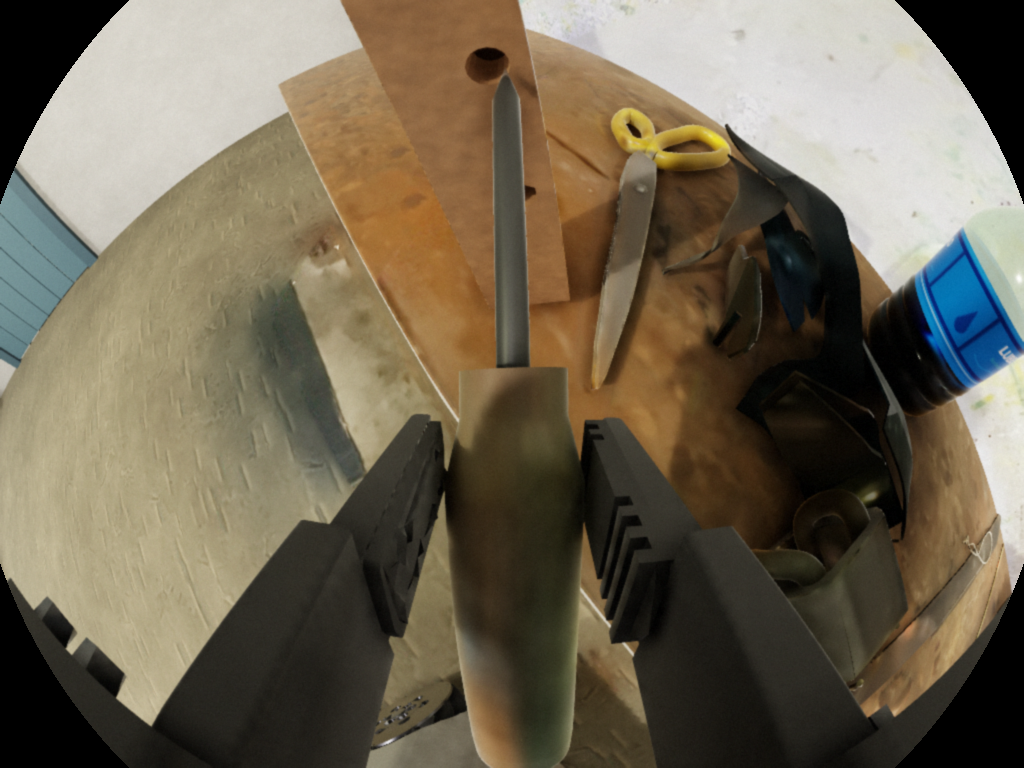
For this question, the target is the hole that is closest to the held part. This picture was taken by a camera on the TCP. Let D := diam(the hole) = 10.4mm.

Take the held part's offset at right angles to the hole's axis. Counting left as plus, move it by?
4.1 mm
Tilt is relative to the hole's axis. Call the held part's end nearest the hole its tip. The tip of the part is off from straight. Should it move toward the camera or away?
away
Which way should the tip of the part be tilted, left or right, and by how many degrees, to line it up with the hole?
Right, 3 degrees
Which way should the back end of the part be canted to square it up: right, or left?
It should be canted left.
